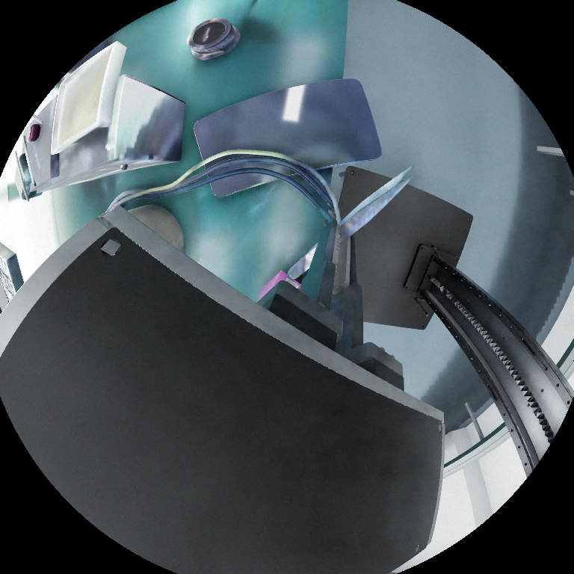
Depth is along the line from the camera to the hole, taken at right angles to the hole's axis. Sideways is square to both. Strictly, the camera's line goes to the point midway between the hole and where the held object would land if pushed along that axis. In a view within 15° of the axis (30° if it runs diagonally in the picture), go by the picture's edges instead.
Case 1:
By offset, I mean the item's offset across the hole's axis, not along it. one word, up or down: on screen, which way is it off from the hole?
up
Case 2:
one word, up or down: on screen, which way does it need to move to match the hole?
down
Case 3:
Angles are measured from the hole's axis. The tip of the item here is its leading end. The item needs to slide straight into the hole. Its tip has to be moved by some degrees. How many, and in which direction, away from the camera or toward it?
2 degrees, away from the camera.
